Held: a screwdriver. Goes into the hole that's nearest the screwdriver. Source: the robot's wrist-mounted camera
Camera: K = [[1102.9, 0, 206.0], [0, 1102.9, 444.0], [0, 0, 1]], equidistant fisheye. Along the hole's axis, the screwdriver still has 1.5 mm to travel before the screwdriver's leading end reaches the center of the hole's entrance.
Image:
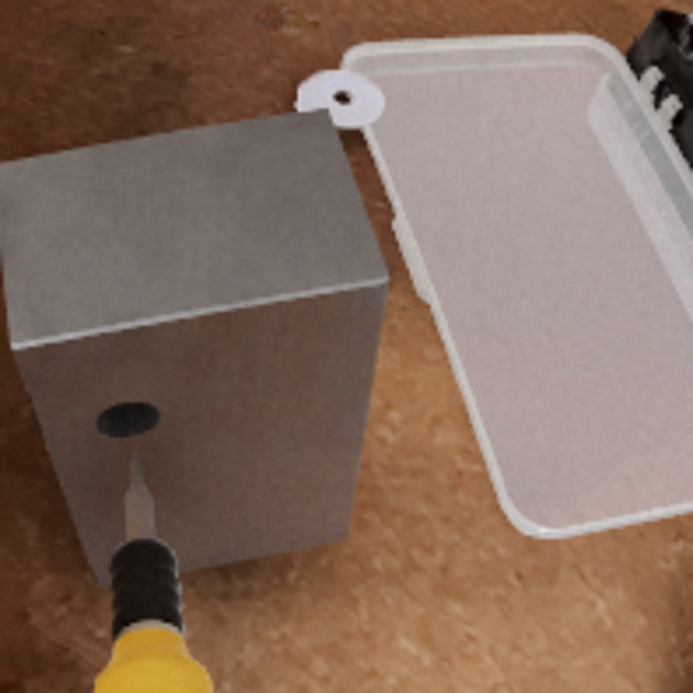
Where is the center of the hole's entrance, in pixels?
(127,420)
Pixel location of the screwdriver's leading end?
(135,456)
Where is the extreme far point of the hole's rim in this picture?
(130,436)
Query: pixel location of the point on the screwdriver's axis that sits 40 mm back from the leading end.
(151,670)
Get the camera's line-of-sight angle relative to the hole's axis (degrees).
59°
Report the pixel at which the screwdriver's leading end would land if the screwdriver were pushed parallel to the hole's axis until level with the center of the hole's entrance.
(133,448)
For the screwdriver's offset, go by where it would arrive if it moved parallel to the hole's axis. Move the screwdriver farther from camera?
No
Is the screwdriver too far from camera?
Yes
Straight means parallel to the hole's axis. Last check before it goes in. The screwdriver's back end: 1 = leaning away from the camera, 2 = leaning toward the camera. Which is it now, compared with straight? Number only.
2
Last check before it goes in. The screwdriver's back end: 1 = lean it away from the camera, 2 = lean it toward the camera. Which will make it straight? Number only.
1
